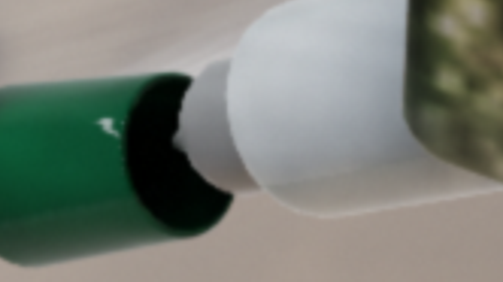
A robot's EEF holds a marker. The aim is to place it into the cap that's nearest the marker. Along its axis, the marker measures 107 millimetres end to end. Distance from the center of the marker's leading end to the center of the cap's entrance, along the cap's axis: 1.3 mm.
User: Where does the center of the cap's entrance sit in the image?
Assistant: (183, 155)
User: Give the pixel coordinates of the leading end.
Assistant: (176, 141)
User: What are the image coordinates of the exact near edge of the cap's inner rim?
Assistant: (126, 163)
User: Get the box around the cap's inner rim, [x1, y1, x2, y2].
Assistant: [125, 79, 236, 230]
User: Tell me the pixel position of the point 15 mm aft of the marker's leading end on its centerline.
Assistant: (297, 113)
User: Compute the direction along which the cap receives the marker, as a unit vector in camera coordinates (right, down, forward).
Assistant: [-0.79, 0.05, 0.61]
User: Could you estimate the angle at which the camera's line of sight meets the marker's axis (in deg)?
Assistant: 41.8
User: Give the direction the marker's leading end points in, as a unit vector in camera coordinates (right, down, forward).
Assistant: [-0.75, 0.10, 0.65]
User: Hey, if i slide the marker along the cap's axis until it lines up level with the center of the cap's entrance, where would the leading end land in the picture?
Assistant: (166, 143)
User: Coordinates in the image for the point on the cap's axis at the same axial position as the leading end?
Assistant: (194, 153)
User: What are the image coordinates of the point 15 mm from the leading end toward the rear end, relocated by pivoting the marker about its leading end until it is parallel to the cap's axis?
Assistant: (304, 123)
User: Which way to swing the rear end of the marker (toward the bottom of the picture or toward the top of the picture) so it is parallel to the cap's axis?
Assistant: down
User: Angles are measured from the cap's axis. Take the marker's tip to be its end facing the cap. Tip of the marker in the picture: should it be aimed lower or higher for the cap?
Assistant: higher
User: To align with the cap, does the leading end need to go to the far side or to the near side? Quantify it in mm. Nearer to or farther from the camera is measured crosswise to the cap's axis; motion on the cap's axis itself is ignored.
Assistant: 2 mm to the far side
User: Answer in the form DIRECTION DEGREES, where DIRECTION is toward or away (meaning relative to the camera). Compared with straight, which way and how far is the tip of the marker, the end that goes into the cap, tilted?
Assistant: away 2.7
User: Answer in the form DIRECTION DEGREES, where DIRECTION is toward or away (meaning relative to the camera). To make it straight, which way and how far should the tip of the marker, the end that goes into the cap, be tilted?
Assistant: toward 2.7
